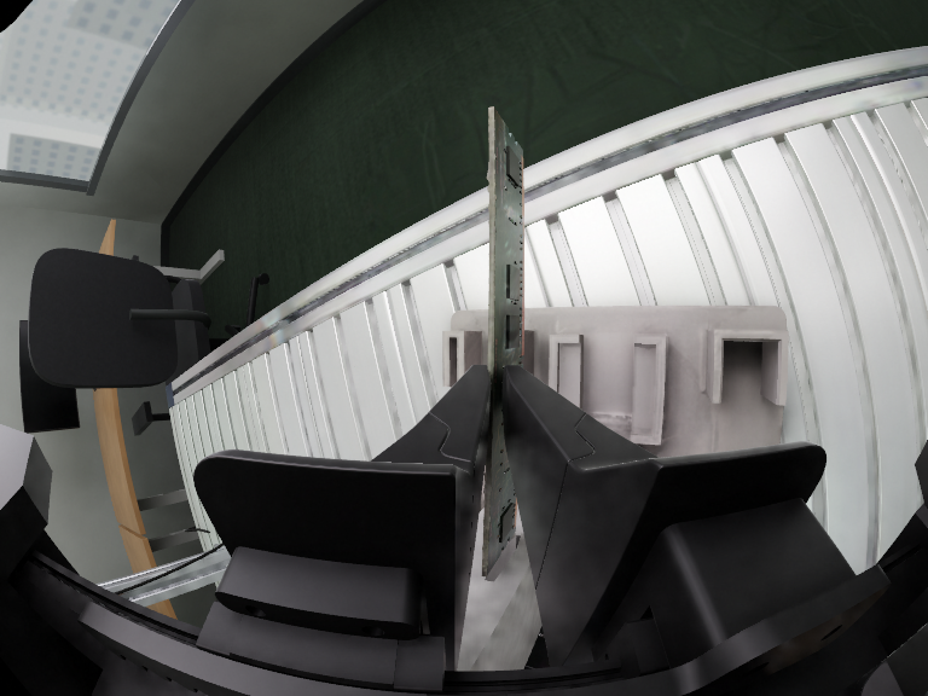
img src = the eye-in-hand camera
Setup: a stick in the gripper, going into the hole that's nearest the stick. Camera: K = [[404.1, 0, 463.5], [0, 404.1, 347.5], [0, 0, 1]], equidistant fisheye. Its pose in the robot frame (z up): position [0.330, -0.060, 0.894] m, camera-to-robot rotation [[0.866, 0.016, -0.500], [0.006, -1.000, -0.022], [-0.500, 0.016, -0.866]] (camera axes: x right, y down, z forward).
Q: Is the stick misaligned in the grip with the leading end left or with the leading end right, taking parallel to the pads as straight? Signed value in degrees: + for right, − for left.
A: 0
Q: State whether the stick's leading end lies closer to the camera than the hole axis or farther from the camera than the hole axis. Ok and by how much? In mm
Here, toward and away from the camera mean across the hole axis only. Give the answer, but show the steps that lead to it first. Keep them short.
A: Leading end at (500, 552), hole at (505, 556)
Gap along the axis ≈ 0.6 mm
Pushed straight in, it lands at (500, 553)
Its miss has a component of 2.5 px farther from the camera
Scale that way ≈ 1.51 px/mm
Offset = 2.5 / 1.51 = 1.7 mm
So: 1.7 mm farther
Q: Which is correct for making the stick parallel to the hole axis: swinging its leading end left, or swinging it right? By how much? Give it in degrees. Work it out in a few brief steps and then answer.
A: Leading end at (500, 552)
50 mm back along its center line: (506, 403)
If it were straight, that would be at (505, 402)
The difference has a component of 1.8 px right
At about 3.41 px/mm, that's 1.8 / 3.41 = 0.5 mm
Its rear end leans asin(0.5 / 50) = 1° that way, so its leading end points left
So: 1° right
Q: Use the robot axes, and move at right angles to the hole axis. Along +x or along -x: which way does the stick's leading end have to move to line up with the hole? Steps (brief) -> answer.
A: Move right ≈ 1.5 mm, along [0.92, 0.00, -0.40]
Move farther from the camera ≈ -1.6 mm, along [-0.40, 0.00, -0.92]
x: 1.5 × 0.92 + -1.6 × -0.4 = 2.0 mm
So: +x
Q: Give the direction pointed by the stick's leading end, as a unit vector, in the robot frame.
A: [-0.02, -1.00, -0.02]
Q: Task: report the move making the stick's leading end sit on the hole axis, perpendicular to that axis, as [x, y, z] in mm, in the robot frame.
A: [2.1, 0.0, 0.9]
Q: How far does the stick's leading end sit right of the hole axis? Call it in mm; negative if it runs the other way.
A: -1.5
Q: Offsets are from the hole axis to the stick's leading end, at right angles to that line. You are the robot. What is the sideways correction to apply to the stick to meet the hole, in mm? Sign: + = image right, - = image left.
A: +1.5 mm
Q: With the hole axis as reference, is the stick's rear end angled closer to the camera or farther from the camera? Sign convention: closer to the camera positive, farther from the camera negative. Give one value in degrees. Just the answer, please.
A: 2
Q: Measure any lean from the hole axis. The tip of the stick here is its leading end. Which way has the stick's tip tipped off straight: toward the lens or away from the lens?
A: Away from the lens, by 2°.
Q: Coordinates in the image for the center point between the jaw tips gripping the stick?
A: (491, 383)
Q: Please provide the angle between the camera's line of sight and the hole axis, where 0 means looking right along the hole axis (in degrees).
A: 59
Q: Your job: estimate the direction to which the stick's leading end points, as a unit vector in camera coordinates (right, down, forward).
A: [-0.01, 1.00, 0.05]
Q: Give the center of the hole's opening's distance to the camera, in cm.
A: 13.6 cm
